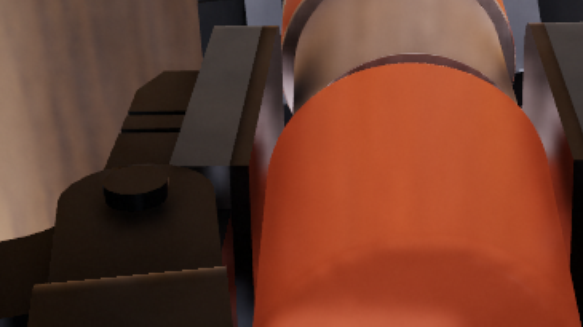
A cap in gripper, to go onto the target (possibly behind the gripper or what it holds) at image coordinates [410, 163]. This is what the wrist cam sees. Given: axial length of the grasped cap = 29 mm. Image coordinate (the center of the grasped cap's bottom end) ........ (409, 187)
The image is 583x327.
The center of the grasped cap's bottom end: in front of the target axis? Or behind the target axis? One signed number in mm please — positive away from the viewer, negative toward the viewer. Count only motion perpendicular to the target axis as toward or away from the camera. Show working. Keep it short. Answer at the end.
Leading end at (409, 187), target at (410, 163)
Gap along the axis ≈ 6.3 mm
Pushed straight on, it lands at (405, 156)
Its miss has a component of 7.2 px toward the viewer
Scale that way ≈ 8.92 px/mm
Offset = 7.2 / 8.92 = 0.8 mm
Final answer: -0.8
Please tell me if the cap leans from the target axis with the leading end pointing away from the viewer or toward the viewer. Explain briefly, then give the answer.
Leading end at (409, 187)
20 mm back along its center line: (415, 316)
If it were straight, that would be at (422, 302)
The difference has a component of 13.3 px away from the viewer
At about 10.25 px/mm, that's 13.3 / 10.25 = 1.3 mm
Its tail end leans asin(1.3 / 20) = 4° that way, so its leading end points toward the viewer
Final answer: Toward
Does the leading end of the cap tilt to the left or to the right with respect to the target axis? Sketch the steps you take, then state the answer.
Leading end at (409, 187)
20 mm back along its center line: (415, 316)
If it were straight, that would be at (422, 302)
The difference has a component of 8.1 px to the left
At about 12.04 px/mm, that's 8.1 / 12.04 = 0.7 mm
Its tail end leans asin(0.7 / 20) = 2° that way, so its leading end points to the right
Final answer: Right
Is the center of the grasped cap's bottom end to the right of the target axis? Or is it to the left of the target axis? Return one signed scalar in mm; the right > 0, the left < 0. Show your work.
Leading end at (409, 187), target at (410, 163)
Gap along the axis ≈ 6.3 mm
Pushed straight on, it lands at (405, 156)
Its miss has a component of 4.5 px to the left
Scale that way ≈ 10.04 px/mm
Offset = 4.5 / 10.04 = 0.4 mm
Final answer: -0.4
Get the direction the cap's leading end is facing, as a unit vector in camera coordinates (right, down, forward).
[-0.07, -0.42, 0.91]
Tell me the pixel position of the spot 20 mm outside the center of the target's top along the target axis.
(423, 269)
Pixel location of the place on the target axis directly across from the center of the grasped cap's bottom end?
(414, 193)
